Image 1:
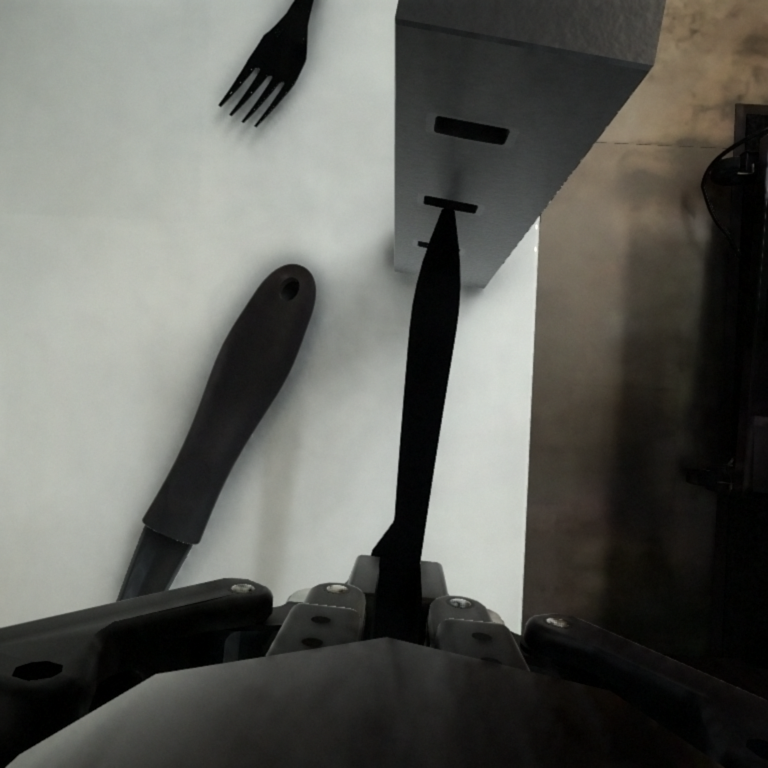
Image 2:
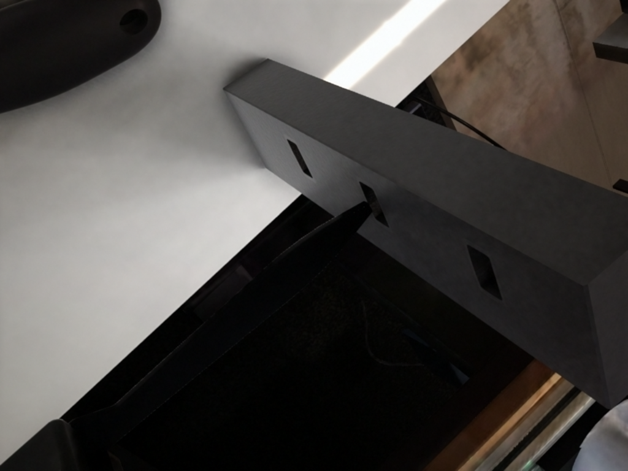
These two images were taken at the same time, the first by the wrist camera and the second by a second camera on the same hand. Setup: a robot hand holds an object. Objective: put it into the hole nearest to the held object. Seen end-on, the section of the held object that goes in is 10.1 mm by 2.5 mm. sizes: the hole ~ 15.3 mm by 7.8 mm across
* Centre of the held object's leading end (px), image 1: (448, 210)
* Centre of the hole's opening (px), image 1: (450, 204)
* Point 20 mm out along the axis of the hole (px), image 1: (436, 273)
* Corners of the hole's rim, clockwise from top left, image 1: (424, 195), (478, 205), (475, 214), (423, 204)
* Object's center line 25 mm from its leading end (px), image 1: (438, 296)
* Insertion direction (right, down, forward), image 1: [0.20, -0.98, 0.04]
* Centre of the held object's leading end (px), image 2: (368, 205)
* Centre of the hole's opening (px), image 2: (373, 204)
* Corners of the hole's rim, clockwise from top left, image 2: (357, 180), (372, 188), (389, 228), (374, 218)
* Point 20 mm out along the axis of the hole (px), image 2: (319, 245)
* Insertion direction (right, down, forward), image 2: [0.79, -0.59, 0.20]
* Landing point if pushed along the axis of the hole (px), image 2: (372, 203)
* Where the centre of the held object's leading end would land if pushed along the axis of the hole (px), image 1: (449, 205)

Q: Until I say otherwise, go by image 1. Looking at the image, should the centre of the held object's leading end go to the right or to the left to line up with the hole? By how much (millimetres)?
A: 0.3 mm right

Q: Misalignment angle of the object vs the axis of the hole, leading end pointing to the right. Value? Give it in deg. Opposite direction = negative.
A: -4

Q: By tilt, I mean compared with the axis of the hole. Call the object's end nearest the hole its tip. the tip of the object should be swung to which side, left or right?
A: right

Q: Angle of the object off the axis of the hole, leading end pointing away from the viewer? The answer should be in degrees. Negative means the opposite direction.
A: 1

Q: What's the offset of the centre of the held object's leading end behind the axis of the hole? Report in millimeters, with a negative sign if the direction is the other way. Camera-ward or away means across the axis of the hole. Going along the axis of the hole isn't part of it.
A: 0.6
